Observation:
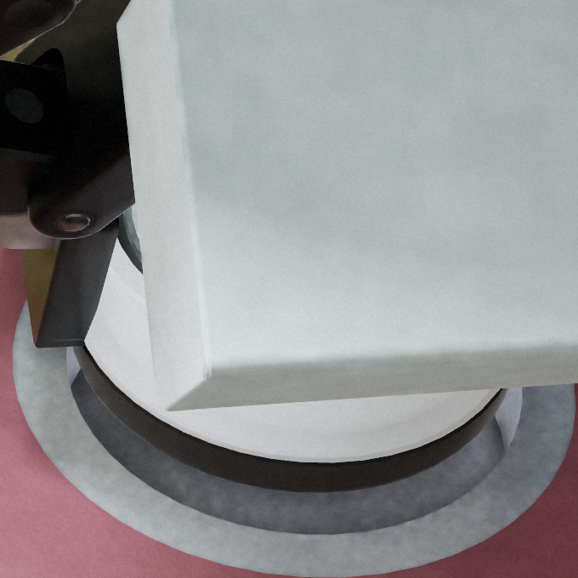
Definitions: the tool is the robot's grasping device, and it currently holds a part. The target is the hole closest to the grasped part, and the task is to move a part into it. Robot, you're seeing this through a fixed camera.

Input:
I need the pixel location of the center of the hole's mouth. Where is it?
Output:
(295, 366)
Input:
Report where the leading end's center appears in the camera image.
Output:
(290, 335)
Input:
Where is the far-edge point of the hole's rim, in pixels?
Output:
(316, 221)
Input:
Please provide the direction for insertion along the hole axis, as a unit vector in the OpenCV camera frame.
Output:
[-0.09, 0.75, 0.65]
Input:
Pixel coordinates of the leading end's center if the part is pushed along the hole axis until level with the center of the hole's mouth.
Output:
(288, 349)
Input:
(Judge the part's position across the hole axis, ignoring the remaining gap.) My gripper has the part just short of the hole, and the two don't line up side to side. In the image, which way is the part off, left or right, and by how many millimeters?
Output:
Left, 1.4 mm
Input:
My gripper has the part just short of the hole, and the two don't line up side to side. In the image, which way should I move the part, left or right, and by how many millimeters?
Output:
Right, 1.4 mm
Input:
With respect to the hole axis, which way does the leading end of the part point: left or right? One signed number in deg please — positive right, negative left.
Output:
0
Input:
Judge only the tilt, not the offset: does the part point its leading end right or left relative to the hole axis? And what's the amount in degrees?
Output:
0°
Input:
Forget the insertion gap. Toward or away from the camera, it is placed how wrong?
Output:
Too far away from the camera
